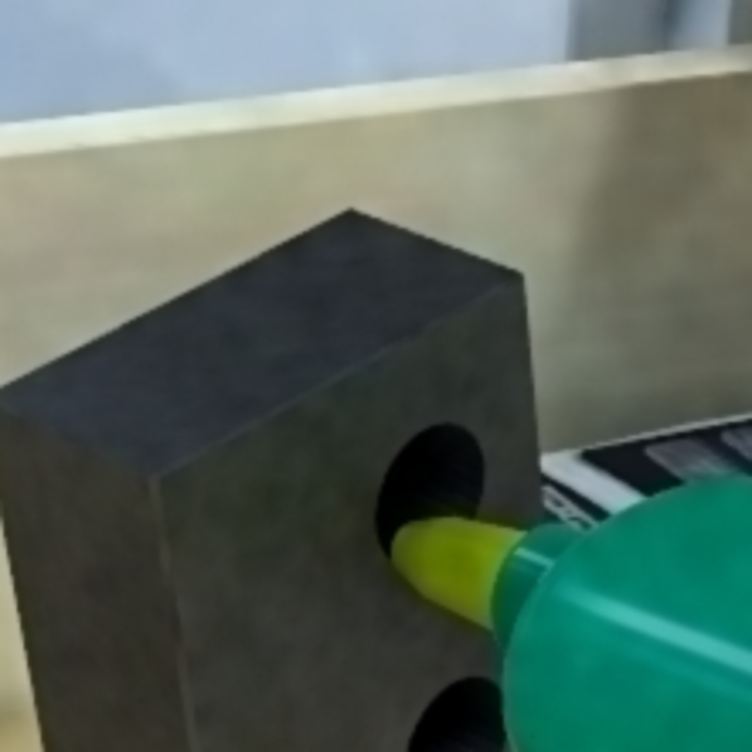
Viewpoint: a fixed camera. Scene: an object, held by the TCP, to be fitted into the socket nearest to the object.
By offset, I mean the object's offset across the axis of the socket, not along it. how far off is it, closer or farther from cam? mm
closer, 2.5 mm
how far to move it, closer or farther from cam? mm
farther, 2.5 mm
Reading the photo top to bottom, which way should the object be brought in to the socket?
Toward the top
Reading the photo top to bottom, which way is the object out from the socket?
Toward the bottom
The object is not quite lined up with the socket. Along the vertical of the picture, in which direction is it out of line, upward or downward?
Downward
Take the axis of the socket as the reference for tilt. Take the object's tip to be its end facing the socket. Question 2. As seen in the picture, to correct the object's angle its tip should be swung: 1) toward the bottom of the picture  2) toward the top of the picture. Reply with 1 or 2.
2
